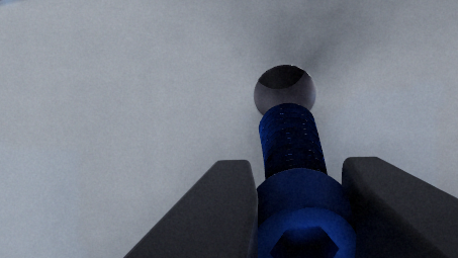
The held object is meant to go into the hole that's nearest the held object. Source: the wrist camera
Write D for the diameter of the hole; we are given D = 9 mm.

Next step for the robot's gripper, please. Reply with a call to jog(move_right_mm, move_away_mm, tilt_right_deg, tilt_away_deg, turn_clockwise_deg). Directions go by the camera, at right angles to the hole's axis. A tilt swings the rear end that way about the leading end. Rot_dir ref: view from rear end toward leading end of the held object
jog(0.6, -1.5, 1, -7, 0)
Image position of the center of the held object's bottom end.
(287, 125)
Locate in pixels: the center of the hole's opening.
(285, 94)
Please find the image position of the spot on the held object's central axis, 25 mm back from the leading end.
(302, 234)
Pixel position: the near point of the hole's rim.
(279, 66)
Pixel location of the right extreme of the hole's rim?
(315, 88)
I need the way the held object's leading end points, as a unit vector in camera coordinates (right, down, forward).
[-0.01, -0.48, 0.88]
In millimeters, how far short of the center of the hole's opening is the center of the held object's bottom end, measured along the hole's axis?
7.8 mm
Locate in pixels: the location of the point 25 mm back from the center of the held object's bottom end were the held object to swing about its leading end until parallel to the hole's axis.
(303, 212)
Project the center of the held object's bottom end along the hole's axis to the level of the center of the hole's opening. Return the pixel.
(283, 104)
